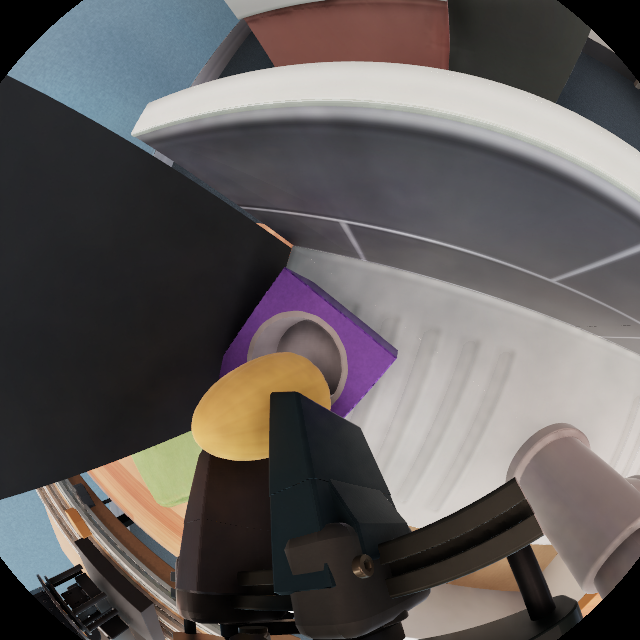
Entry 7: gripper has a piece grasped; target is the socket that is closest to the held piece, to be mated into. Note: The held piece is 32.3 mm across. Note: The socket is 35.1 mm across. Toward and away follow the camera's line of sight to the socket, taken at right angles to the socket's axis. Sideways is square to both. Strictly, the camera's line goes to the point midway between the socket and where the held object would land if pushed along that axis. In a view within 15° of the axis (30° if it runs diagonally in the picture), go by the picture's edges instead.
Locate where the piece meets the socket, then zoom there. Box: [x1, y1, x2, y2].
[130, 230, 400, 500]
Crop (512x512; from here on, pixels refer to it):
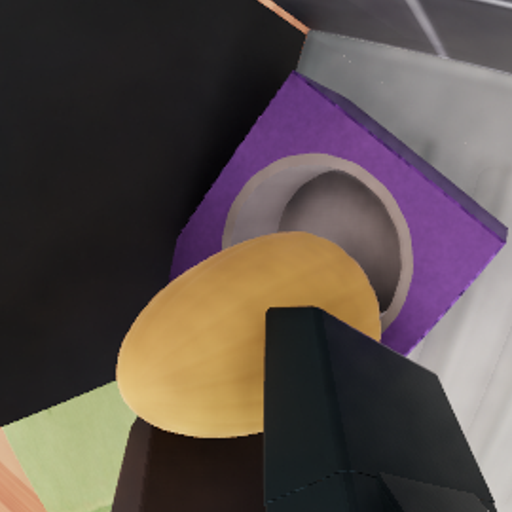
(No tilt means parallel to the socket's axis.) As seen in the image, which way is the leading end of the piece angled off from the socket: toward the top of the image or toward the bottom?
bottom
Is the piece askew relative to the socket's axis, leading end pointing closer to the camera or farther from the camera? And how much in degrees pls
Closer, 4 degrees
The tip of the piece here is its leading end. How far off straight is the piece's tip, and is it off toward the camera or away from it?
4°, toward the camera
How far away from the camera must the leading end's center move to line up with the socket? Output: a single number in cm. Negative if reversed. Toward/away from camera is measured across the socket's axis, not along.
-0.53
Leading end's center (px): [298, 318]
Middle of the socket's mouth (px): [310, 257]
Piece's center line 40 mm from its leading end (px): [146, 381]
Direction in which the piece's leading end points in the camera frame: [0.36, 0.05, 0.93]
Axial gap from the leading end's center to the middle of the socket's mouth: 0.48 cm
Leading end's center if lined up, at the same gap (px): [300, 260]
